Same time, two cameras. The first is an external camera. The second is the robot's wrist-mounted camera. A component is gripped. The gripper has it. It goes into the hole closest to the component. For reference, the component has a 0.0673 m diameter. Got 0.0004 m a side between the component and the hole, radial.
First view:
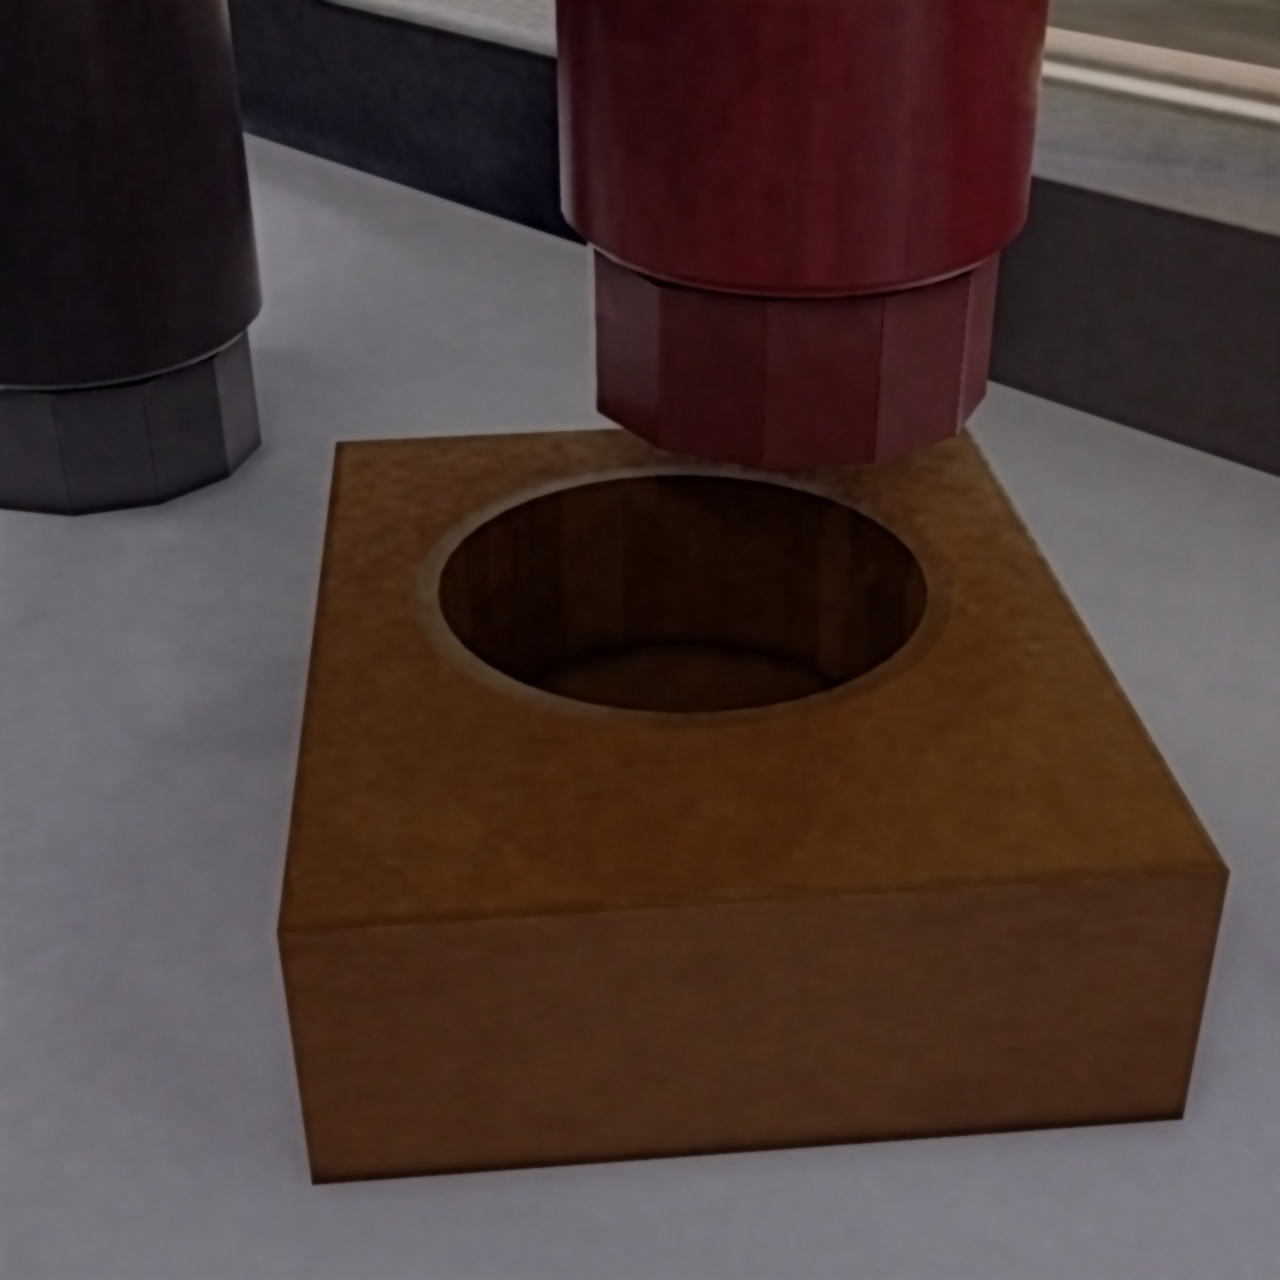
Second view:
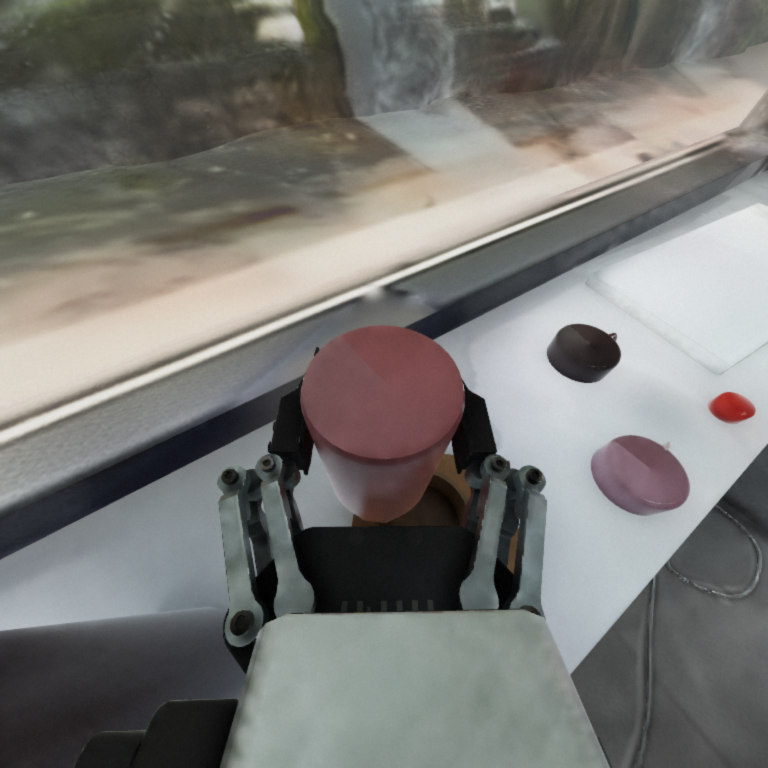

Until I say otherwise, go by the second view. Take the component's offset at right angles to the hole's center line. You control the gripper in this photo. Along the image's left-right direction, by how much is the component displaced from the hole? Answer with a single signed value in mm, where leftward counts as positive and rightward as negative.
+34 mm

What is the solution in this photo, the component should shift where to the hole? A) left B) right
B

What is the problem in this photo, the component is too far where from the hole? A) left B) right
A

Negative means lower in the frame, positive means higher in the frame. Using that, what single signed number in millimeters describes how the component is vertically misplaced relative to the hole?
+24 mm

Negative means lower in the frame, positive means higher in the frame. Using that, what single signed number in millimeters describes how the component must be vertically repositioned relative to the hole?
-24 mm

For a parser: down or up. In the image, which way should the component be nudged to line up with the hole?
down
